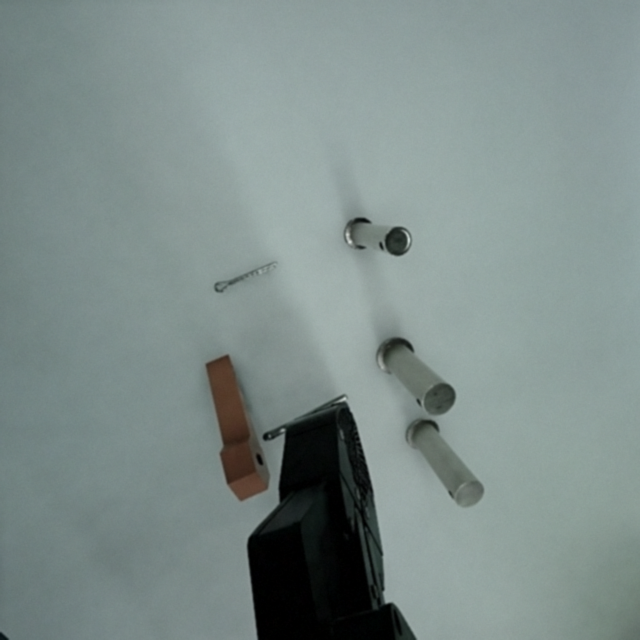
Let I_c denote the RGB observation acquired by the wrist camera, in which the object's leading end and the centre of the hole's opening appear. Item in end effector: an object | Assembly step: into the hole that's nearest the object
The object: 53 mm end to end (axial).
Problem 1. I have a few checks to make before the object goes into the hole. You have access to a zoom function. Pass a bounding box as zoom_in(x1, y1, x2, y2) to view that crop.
zoom_in(220, 380, 320, 480)
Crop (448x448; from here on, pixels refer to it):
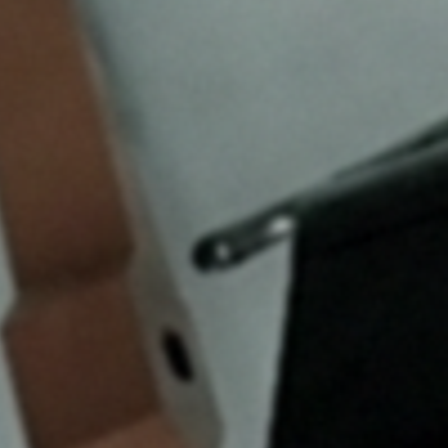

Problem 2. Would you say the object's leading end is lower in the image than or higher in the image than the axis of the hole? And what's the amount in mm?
9.2 mm higher

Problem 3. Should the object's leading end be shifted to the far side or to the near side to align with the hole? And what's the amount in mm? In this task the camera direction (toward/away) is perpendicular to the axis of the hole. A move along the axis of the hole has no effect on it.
Hard to tell from this view: probably between 11.0 mm to the near side and 0.0 mm. A closer look or another angle would help.

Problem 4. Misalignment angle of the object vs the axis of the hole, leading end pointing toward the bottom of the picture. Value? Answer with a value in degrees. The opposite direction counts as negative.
+3
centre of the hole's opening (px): [177, 354]
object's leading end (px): [194, 264]
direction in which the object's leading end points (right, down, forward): [-0.90, 0.44, -0.07]
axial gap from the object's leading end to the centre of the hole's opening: 5.3 mm
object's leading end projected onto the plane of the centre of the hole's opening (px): [155, 281]
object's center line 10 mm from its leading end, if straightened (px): [267, 232]
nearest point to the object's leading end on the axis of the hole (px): [216, 337]
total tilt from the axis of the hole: 3°
